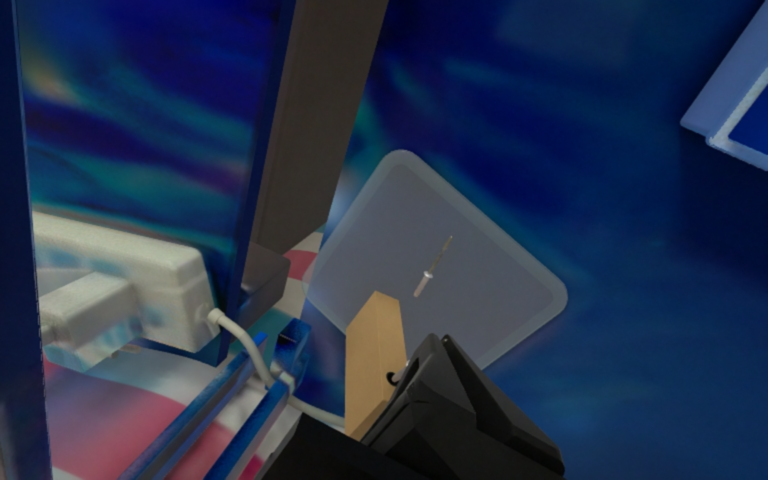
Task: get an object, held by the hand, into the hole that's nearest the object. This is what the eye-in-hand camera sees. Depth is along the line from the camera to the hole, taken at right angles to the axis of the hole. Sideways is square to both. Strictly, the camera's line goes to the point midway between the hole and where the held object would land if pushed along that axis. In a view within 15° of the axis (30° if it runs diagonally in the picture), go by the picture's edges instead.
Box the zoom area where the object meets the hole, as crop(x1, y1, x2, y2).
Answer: crop(350, 320, 450, 420)
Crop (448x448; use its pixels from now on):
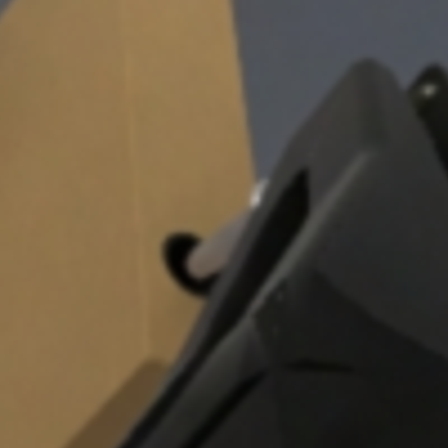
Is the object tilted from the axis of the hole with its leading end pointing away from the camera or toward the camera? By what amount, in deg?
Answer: 12° away
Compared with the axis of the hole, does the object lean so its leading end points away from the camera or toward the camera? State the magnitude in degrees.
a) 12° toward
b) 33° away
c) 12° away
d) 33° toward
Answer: c
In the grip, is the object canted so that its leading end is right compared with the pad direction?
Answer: no
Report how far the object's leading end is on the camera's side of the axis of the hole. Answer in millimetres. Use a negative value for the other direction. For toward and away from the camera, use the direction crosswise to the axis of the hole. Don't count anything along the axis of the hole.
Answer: 3.1
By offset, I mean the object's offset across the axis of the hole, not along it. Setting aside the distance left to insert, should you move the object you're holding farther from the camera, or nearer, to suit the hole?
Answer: Farther
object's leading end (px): (194, 268)
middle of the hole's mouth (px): (194, 265)
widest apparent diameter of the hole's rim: 65 px
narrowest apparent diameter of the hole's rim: 41 px
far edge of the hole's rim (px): (209, 249)
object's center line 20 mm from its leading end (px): (288, 197)
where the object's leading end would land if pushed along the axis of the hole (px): (183, 279)
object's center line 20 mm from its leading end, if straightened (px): (292, 161)
